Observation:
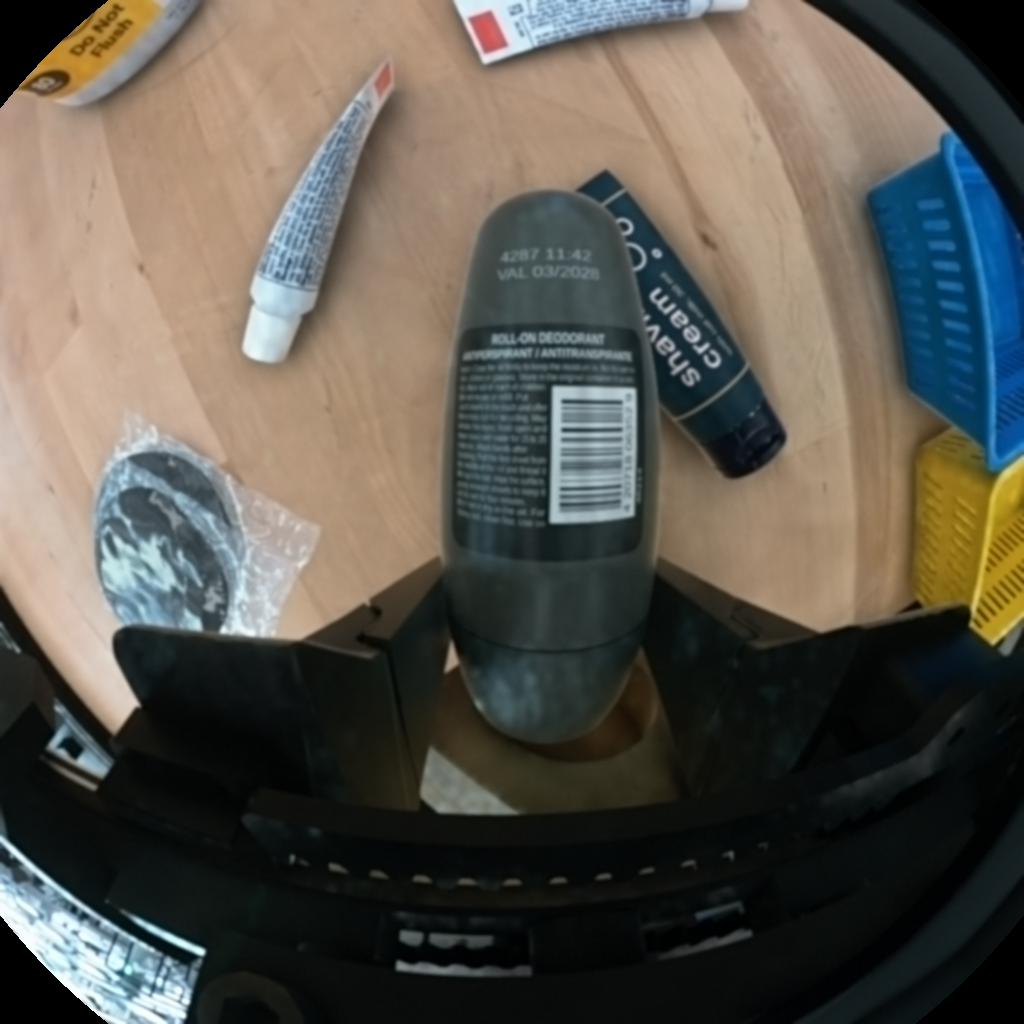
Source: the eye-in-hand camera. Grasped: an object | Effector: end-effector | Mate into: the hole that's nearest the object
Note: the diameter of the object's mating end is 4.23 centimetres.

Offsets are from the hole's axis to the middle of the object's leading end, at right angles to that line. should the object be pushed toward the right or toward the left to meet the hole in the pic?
toward the right
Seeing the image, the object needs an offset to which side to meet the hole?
The right
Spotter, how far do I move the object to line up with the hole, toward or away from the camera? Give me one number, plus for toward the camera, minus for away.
-5 mm
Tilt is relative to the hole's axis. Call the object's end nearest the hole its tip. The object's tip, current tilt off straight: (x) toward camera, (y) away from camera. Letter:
x
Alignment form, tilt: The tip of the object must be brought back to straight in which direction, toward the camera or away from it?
The tip must be brought back 8° away from the camera.
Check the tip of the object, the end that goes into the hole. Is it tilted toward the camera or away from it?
Toward the camera
